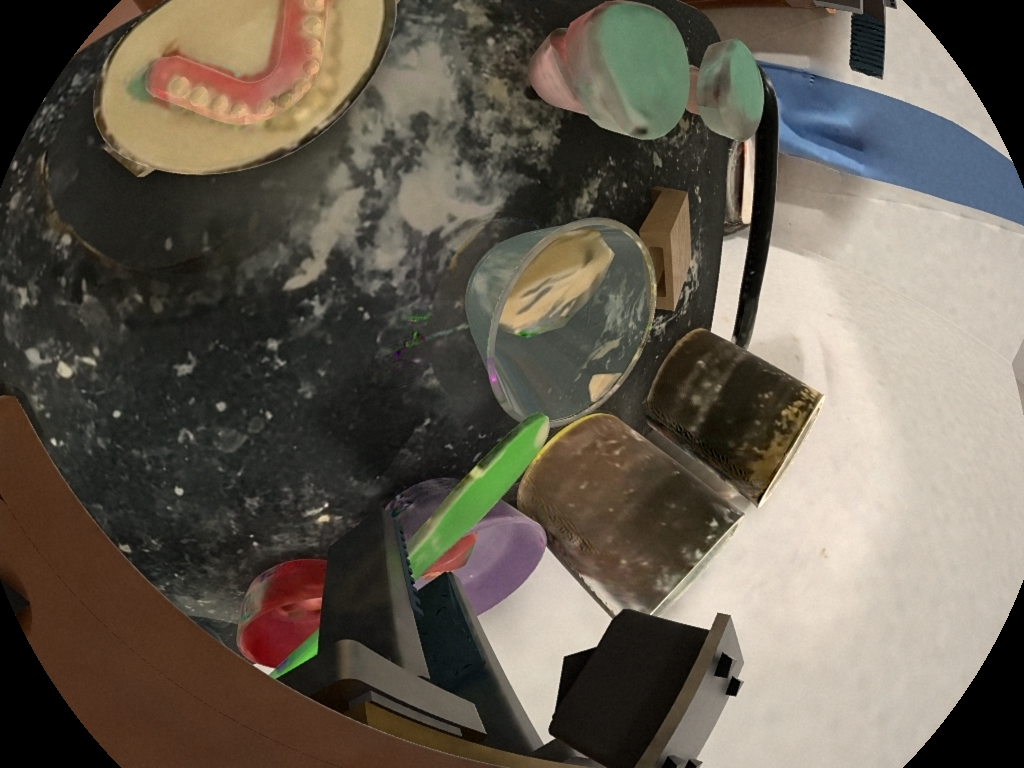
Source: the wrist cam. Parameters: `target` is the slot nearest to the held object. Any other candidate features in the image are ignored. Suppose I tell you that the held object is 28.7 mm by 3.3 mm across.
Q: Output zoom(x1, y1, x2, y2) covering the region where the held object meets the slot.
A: zoom(310, 198, 880, 768)
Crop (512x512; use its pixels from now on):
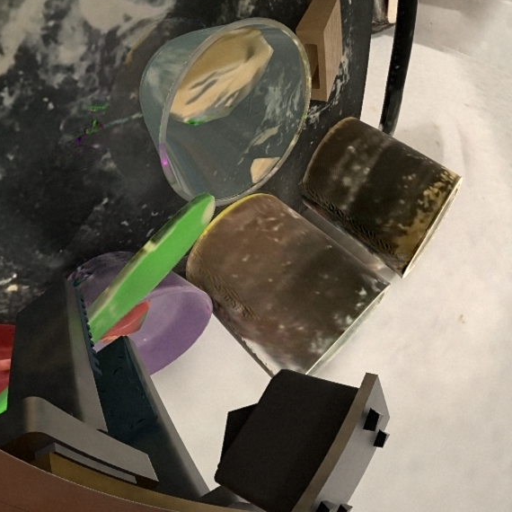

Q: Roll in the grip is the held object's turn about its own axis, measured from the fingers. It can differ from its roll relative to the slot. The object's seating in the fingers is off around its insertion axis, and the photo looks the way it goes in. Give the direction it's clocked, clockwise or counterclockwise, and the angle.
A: clockwise, 35.6°

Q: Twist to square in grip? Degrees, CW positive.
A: -35.6°

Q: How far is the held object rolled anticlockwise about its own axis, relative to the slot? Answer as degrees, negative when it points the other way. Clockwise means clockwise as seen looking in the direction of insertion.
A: -11.6

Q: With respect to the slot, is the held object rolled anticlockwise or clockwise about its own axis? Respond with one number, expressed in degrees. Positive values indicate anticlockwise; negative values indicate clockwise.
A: -11.6

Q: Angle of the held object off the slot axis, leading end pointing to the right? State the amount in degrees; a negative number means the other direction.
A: 10.7

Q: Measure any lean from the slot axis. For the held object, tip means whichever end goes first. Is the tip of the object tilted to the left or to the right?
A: The tip is tilted to the right.

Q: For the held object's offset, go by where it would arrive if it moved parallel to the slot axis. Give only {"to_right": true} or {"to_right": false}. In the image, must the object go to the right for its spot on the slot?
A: {"to_right": true}

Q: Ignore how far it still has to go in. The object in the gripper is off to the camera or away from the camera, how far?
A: To the camera, 2 mm.

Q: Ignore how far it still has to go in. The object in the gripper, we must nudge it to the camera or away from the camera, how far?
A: Away from the camera, 2 mm.

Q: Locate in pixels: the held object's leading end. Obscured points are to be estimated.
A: (213, 201)

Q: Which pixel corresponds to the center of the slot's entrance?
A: (312, 67)

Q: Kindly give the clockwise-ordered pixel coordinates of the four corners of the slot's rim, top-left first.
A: (304, 43), (317, 44), (319, 89), (308, 88)

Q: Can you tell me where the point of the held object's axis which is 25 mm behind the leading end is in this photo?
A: (173, 244)

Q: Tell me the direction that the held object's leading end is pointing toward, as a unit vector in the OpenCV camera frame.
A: [0.65, -0.62, 0.44]

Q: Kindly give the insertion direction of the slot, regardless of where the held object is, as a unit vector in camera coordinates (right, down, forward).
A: [0.50, -0.72, 0.48]

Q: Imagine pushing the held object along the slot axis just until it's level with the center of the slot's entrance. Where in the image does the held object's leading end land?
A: (294, 55)

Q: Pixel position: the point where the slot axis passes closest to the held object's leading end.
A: (240, 218)
